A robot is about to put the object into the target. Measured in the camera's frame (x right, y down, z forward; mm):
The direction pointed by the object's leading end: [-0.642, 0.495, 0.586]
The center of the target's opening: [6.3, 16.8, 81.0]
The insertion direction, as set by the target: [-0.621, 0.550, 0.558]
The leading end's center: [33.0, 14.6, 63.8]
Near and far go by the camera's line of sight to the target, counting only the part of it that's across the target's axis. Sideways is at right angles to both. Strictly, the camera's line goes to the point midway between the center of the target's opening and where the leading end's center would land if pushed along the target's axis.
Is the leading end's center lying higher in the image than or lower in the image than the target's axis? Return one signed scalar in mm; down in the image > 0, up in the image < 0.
15.7
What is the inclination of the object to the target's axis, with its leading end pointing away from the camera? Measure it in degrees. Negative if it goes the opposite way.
0.7
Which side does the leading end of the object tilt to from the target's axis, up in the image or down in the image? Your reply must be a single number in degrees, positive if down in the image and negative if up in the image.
-3.7
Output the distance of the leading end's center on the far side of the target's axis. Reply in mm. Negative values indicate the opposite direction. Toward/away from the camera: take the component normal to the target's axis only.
3.8
